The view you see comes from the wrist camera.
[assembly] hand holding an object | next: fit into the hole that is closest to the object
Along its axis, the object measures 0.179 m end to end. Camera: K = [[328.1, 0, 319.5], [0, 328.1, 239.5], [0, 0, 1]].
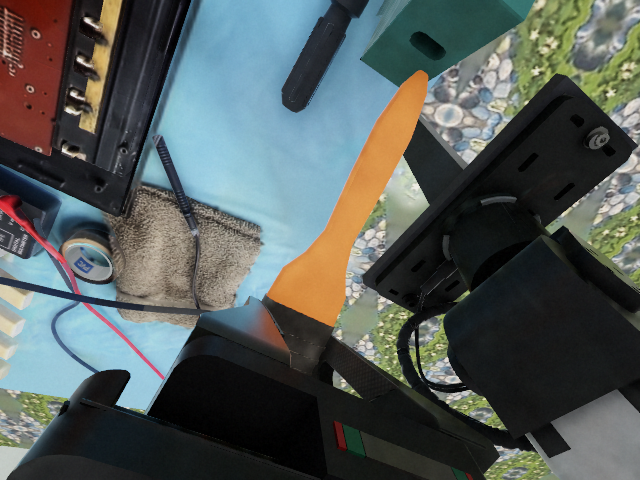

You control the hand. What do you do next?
Move the object 3 mm left and 7 mm to the near side. Then guide it straight in.
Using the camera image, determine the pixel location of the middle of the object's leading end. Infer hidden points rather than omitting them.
(422, 74)
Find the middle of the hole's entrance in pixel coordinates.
(427, 46)
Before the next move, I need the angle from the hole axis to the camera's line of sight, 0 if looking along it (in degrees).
56°
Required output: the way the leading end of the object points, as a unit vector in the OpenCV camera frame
[0.46, -0.89, 0.04]
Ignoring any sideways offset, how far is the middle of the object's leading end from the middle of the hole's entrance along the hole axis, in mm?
7 mm
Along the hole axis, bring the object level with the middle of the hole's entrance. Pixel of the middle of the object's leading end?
(429, 59)
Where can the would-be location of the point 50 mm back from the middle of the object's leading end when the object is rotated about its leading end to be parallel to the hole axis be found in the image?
(369, 176)
